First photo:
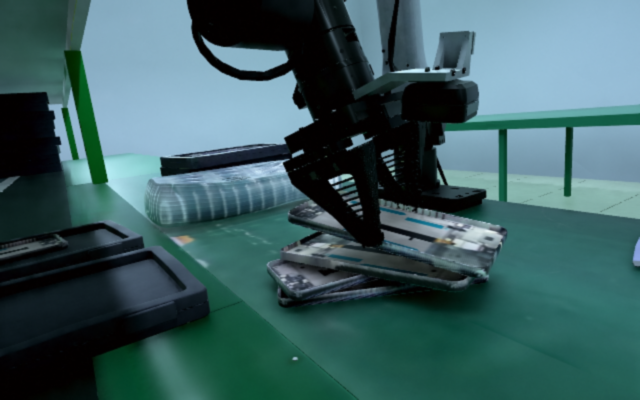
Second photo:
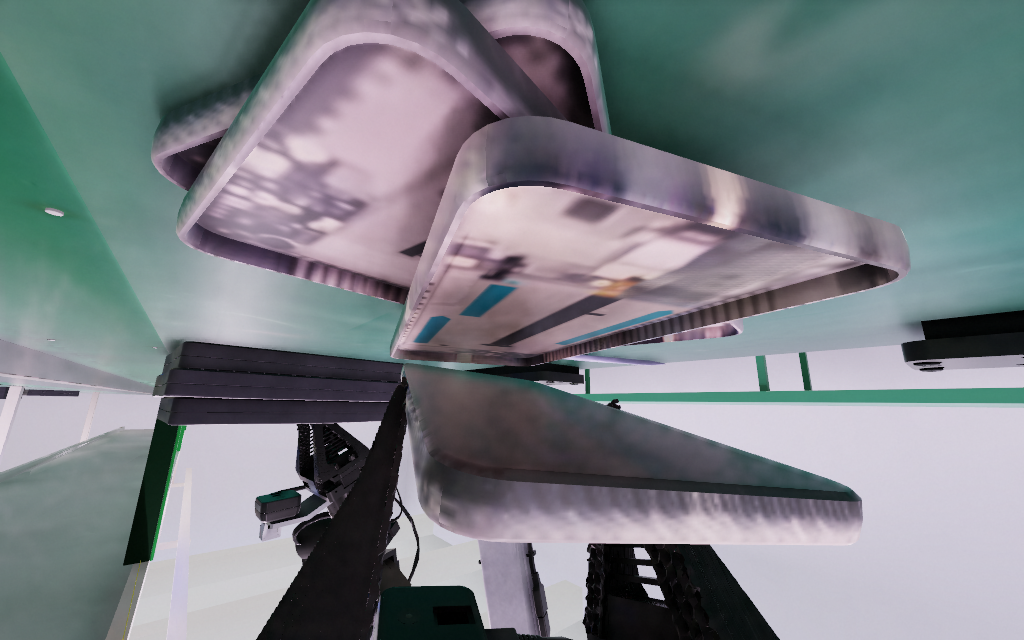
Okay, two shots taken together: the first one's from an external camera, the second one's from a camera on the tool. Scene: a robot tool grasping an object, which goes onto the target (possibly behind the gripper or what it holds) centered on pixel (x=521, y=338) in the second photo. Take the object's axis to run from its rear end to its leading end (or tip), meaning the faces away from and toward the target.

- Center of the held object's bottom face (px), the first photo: [390, 228]
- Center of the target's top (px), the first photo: [377, 248]
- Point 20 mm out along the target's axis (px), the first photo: [375, 226]
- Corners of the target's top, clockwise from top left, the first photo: [274, 251], [325, 227], [493, 246], [463, 283]
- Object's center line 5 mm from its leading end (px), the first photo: [391, 223]
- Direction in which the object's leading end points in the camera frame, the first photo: [0.01, 0.93, 0.37]
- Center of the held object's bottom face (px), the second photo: [518, 394]
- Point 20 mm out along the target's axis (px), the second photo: [520, 400]
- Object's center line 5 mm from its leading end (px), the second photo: [516, 408]
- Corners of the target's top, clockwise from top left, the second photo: [473, 153], [943, 274], [528, 367], [387, 358]
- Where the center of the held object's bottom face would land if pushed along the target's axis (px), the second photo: [519, 344]
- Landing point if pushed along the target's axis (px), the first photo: [392, 249]
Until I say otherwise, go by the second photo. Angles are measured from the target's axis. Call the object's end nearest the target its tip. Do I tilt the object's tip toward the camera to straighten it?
No.
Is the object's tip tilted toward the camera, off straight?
Yes.
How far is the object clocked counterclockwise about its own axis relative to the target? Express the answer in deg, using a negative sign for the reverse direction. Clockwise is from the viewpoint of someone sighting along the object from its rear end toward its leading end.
2.1
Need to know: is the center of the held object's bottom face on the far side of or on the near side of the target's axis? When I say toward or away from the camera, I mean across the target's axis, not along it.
Far side
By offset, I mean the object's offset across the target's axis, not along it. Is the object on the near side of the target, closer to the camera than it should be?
No
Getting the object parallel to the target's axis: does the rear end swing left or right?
Right
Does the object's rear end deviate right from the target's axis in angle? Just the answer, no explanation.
No
